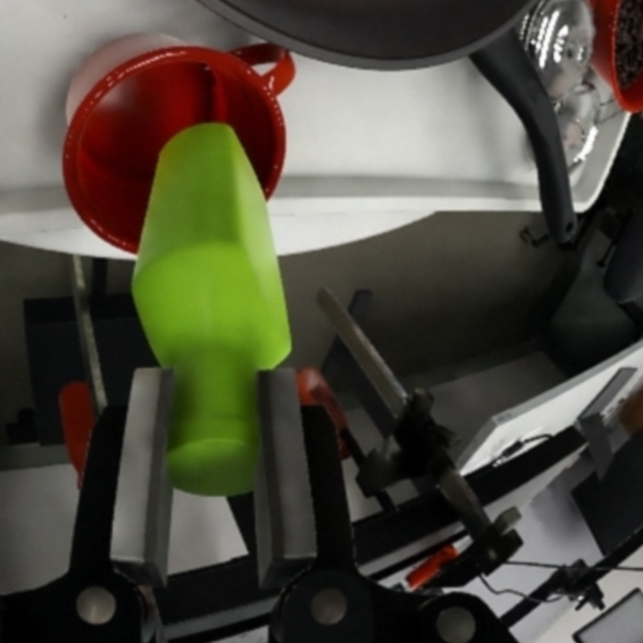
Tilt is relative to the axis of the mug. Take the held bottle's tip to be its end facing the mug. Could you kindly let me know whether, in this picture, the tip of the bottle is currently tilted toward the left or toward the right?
The tip is tilted toward the right.

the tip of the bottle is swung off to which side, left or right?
right

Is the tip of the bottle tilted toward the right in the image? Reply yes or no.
yes

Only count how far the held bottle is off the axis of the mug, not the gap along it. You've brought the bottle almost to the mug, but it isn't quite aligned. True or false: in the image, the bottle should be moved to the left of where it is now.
True

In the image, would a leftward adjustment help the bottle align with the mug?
Yes
